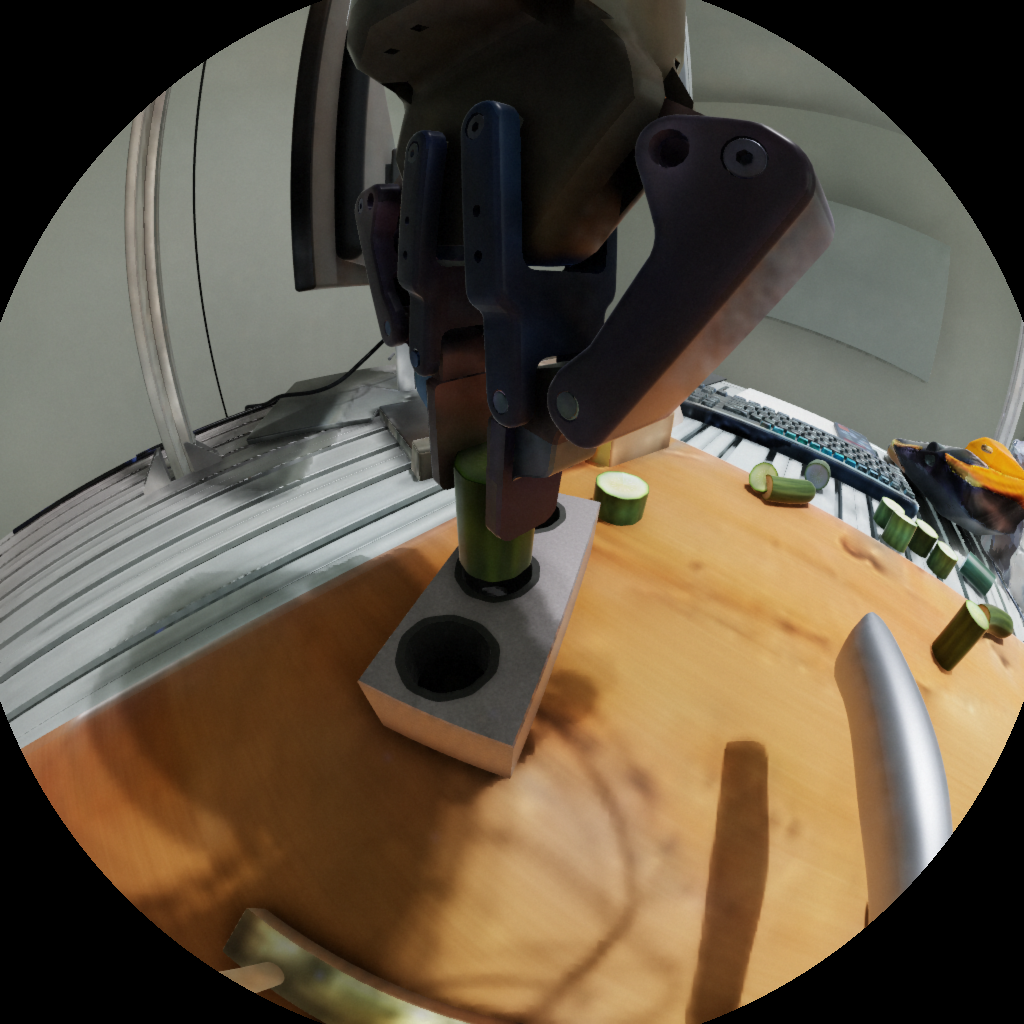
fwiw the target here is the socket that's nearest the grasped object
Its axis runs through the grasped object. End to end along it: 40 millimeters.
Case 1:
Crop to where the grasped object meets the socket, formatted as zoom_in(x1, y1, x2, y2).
zoom_in(450, 480, 590, 620)
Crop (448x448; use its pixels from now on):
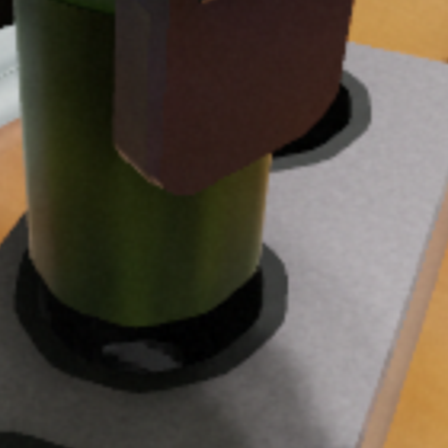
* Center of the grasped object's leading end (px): (144, 237)
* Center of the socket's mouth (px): (149, 287)
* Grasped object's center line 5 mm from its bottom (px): (145, 205)
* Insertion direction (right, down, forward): [-0.03, 0.82, 0.57]
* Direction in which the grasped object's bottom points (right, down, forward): [-0.04, 0.79, 0.62]
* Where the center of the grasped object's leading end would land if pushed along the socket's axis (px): (144, 295)
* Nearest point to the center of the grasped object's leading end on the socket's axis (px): (150, 228)
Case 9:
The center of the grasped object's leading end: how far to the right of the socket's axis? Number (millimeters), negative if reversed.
-0.6
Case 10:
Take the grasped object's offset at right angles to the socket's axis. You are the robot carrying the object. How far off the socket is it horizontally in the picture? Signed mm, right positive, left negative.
-0.6 mm
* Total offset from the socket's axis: 1.6 mm
